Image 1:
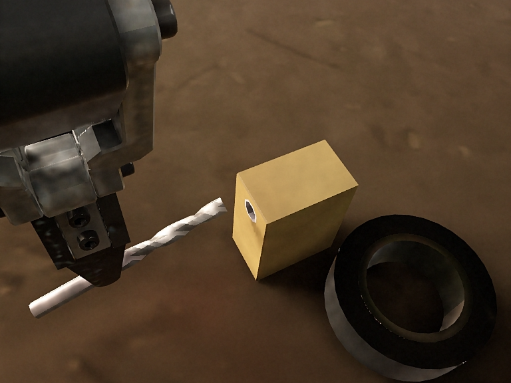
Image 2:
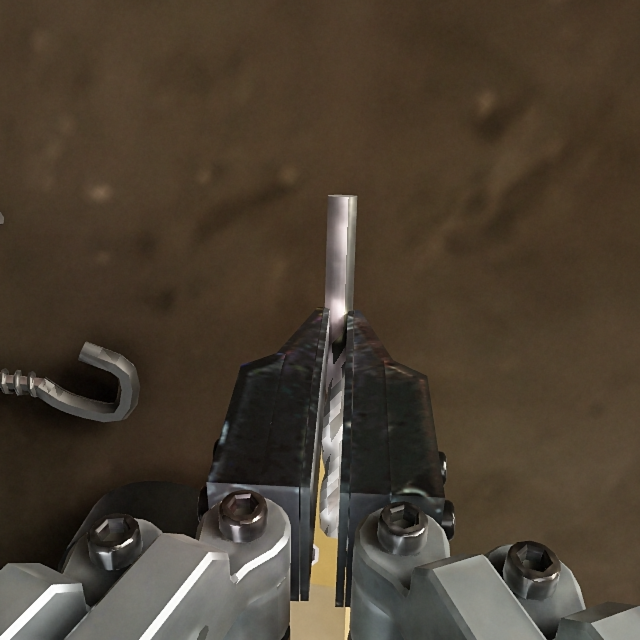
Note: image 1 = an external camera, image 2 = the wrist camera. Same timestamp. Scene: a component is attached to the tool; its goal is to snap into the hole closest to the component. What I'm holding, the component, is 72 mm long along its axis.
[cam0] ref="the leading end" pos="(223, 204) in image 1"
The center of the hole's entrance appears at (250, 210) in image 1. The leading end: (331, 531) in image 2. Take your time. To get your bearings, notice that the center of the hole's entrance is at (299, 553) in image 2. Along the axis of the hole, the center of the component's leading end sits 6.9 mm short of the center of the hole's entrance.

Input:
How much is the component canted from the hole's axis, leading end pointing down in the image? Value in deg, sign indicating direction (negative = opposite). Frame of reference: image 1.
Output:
-7
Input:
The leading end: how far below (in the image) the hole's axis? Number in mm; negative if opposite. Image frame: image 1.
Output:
-5.5
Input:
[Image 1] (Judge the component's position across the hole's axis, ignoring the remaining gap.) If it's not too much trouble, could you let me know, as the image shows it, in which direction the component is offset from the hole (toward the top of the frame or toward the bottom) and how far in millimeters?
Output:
Toward the top of the frame, 5.5 mm
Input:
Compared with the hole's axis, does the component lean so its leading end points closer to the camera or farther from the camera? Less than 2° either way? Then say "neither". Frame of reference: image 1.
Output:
Closer
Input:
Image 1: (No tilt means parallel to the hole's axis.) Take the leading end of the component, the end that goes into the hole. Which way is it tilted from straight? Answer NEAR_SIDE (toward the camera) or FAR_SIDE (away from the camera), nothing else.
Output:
NEAR_SIDE
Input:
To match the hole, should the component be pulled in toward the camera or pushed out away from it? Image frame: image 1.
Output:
Pulled in
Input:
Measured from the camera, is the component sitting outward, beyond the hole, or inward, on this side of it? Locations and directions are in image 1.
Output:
Outward
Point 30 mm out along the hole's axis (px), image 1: (168, 244)
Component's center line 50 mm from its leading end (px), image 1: (93, 277)
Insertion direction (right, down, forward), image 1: [0.88, -0.35, 0.30]
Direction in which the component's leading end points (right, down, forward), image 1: [0.87, -0.49, 0.12]
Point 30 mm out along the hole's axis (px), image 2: (299, 446)
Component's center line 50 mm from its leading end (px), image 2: (338, 307)
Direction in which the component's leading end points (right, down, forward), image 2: [-0.02, 0.97, 0.26]
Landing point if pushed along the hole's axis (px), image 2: (330, 554)
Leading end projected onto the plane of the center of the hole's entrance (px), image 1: (241, 197)
